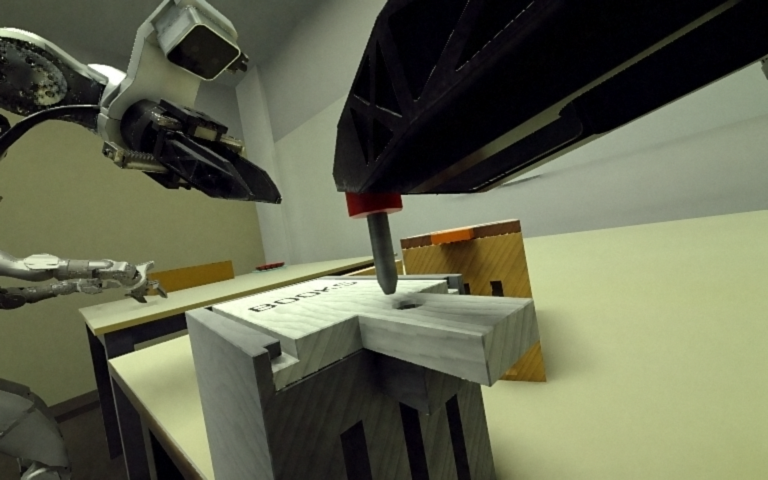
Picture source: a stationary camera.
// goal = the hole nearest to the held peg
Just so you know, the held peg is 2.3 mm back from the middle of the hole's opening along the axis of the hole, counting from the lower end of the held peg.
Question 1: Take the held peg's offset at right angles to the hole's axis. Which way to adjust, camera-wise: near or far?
Near.
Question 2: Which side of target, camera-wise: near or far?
Far.
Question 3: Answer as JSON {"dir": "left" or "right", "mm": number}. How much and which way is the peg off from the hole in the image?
{"dir": "left", "mm": 4.6}
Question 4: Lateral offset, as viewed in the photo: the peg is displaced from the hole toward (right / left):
Left
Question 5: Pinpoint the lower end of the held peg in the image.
(390,293)
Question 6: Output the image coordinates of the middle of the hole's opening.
(408,304)
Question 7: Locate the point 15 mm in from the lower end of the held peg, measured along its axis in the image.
(381,241)
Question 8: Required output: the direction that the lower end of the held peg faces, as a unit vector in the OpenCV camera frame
[0.17, 0.99, -0.02]
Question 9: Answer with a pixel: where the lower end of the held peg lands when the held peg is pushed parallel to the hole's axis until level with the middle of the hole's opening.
(391,301)
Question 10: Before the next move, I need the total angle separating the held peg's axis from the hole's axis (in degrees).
1.5
